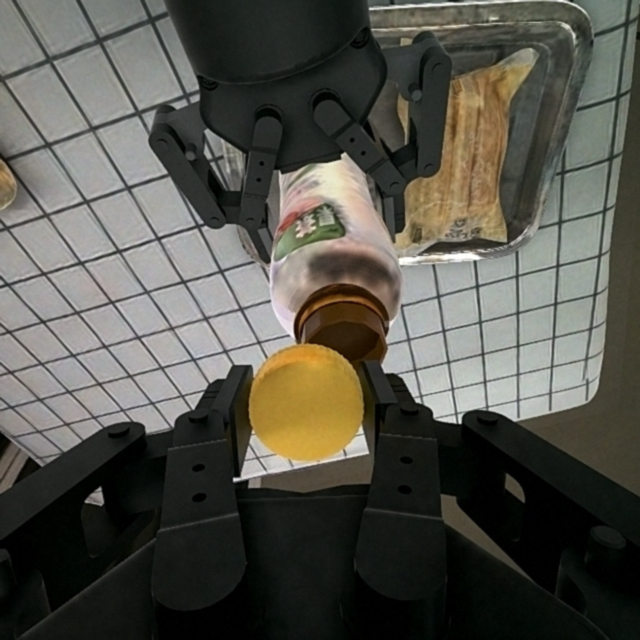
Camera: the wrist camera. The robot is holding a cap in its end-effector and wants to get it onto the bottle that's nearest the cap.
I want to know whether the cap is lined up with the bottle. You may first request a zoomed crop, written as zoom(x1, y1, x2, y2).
zoom(160, 200, 450, 490)
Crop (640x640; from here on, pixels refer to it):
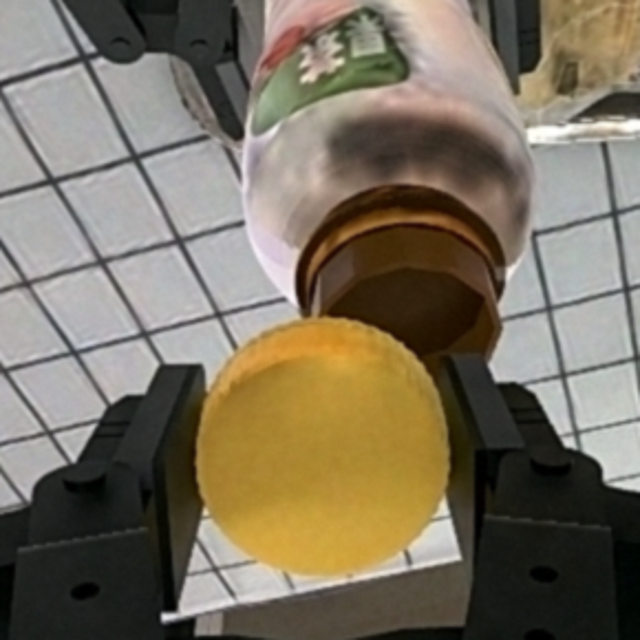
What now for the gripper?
Swing the cap's tail end 22° away from the viewer, pivoting on its leading end. Shift the cap 15.7 mm to the right and 1.4 mm toward the viewer. Then push it straight on.
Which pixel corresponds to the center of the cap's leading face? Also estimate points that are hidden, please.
(323, 430)
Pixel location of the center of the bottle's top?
(407, 335)
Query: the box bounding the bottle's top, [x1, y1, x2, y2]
[313, 261, 502, 401]
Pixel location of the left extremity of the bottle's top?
(312, 343)
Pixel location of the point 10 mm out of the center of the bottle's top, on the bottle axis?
(413, 375)
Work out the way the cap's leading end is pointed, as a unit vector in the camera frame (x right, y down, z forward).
[-0.03, -0.27, 0.96]
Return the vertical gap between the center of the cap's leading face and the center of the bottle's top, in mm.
19.7 mm
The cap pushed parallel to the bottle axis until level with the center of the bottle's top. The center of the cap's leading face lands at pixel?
(320, 348)
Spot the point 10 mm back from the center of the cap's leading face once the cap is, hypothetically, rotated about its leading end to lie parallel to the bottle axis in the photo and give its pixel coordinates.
(324, 479)
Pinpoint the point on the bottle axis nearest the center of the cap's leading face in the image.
(418, 417)
